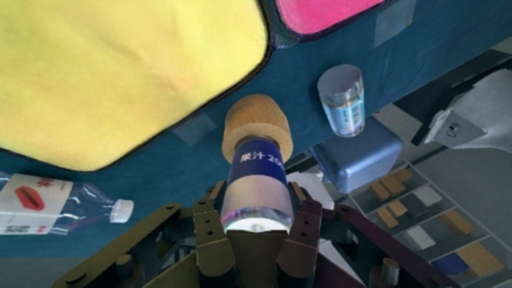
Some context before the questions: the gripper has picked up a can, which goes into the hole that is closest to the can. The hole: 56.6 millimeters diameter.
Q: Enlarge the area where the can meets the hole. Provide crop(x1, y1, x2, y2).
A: crop(170, 40, 380, 250)
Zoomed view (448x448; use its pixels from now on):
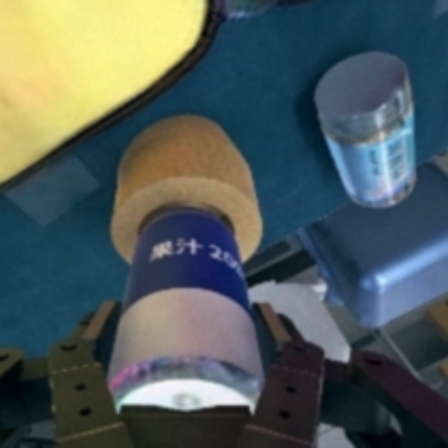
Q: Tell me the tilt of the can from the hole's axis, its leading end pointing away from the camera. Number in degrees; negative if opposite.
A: 13
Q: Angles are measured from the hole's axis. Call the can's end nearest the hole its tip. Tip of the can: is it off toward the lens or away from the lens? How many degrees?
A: Away from the lens, 13°
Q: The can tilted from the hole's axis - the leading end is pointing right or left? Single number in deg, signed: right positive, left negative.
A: 1
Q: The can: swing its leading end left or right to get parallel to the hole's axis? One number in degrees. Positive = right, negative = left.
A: -1
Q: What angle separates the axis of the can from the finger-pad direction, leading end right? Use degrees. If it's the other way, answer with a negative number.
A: 0
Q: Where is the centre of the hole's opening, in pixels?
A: [186, 237]
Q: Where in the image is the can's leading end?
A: [186, 244]
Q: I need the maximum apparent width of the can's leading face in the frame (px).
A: 87 px
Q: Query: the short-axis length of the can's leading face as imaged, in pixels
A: 71 px
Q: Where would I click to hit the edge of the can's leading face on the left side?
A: [143, 244]
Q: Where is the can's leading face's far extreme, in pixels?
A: [187, 277]
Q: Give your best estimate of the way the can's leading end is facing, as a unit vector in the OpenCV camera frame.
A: [0.01, -0.53, 0.85]
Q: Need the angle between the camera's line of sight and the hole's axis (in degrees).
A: 47 deg
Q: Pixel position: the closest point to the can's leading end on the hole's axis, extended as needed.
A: [186, 247]
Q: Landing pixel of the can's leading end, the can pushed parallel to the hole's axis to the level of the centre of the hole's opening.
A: [186, 234]
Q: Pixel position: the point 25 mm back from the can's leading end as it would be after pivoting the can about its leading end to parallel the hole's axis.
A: [187, 281]
